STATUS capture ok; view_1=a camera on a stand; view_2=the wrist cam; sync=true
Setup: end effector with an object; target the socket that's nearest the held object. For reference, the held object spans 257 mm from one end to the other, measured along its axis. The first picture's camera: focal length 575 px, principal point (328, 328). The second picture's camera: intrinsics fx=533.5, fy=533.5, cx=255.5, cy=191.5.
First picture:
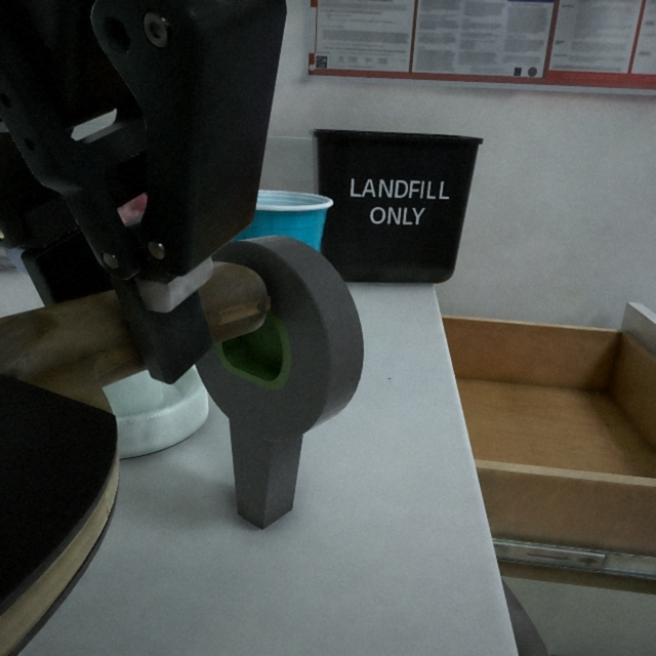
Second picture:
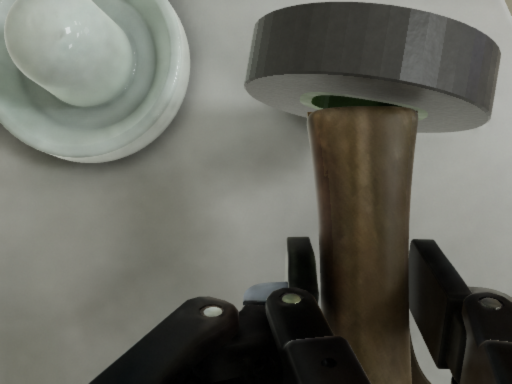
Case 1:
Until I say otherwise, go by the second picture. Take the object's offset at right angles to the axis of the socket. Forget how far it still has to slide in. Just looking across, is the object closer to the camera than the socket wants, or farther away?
closer

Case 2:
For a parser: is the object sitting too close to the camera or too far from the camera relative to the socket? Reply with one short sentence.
It is too close to the camera.

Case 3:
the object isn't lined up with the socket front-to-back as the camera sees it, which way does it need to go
back, away from the camera

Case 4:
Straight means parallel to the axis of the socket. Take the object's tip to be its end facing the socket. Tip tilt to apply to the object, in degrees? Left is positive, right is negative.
-11°

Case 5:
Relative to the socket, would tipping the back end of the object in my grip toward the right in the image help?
No
